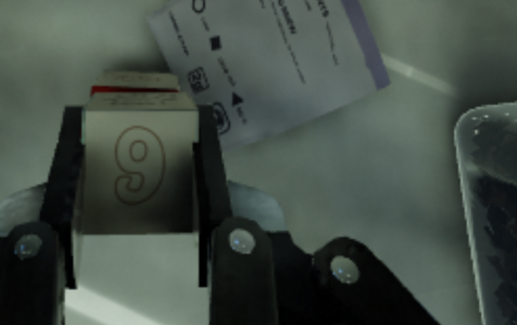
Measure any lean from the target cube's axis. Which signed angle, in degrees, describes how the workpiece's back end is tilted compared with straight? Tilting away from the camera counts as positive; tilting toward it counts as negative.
-4°
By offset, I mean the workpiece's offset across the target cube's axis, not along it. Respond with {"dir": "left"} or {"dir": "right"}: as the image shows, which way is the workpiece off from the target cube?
{"dir": "right"}
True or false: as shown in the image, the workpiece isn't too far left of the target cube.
True
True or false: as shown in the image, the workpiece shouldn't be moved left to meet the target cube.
False
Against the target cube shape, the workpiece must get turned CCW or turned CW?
CW
